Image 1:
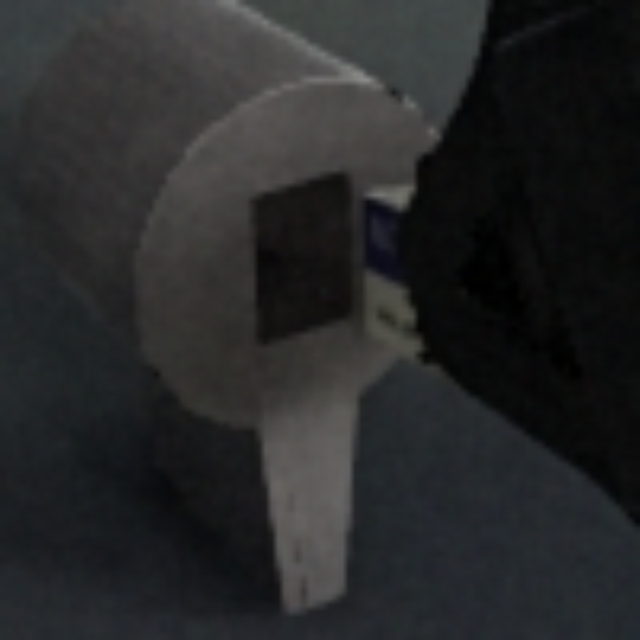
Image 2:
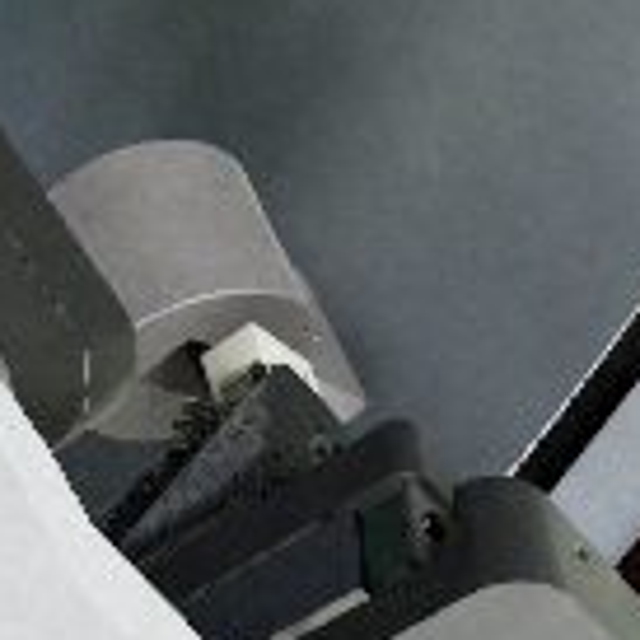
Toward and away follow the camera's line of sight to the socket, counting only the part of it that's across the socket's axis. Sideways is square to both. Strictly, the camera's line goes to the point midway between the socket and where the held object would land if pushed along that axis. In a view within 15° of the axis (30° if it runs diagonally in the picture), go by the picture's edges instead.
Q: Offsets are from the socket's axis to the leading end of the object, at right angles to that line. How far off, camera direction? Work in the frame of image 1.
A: 8.0 mm too far from the camera.

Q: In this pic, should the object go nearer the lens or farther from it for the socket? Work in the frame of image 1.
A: Nearer

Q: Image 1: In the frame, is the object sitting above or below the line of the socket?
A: Above

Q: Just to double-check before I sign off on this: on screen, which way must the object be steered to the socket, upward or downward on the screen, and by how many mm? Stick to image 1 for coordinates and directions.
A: Downward, 6.8 mm

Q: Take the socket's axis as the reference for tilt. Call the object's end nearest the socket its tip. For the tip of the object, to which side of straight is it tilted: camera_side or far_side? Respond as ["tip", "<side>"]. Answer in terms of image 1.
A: ["tip", "far_side"]

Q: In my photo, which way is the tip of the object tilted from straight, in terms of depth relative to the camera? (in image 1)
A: Away from the camera

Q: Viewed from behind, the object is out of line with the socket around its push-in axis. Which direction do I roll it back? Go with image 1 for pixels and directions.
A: Counterclockwise

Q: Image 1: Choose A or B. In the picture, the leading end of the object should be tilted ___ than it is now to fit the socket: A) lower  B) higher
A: B
